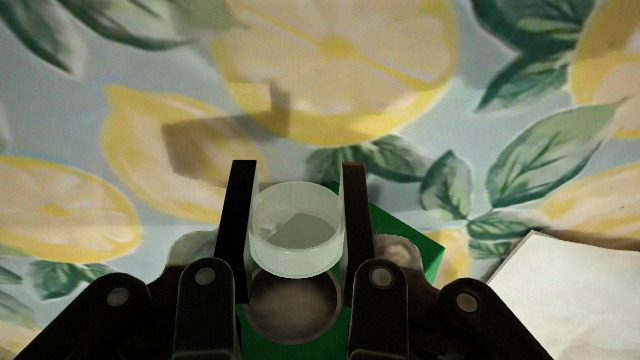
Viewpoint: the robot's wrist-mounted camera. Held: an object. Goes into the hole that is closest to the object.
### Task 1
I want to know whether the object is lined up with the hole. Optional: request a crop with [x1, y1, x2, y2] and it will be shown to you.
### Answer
[180, 100, 440, 360]
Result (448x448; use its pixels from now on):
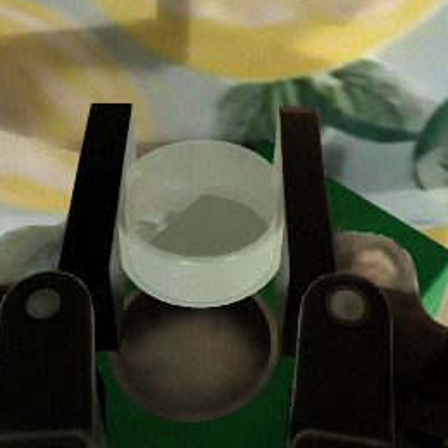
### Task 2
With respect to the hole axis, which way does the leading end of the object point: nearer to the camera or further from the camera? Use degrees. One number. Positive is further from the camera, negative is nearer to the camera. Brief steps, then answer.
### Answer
If it were straight, the object would be seen about 36° from end-on
It's seen about 43° from end-on
Its rear end leans 43 - 36 = 7° further from the camera, so its leading end points nearer to the camera
Answer: -7
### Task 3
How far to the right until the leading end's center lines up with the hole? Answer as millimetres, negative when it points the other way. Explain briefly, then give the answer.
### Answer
Leading end at (201, 244), hole at (193, 339)
Gap along the axis ≈ 33.9 mm
Pushed straight in, it lands at (204, 347)
Its miss has a component of 10.8 px to the right
Scale that way ≈ 5.08 px/mm
Offset = 10.8 / 5.08 = 2.1 mm
Answer: -2.1
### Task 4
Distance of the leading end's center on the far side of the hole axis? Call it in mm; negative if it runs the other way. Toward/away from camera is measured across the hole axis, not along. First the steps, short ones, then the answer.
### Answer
Leading end at (201, 244), hole at (193, 339)
Gap along the axis ≈ 33.9 mm
Pushed straight in, it lands at (204, 347)
Its miss has a component of 8.7 px nearer to the camera
Scale that way ≈ 4.53 px/mm
Offset = 8.7 / 4.53 = 1.9 mm
Answer: -1.9
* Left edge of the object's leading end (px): (117, 247)
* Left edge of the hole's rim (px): (114, 342)
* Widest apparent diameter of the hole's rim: 157 px
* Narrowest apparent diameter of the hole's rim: 139 px
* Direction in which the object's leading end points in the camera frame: [-0.02, 0.77, 0.64]
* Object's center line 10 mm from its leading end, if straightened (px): (201, 207)
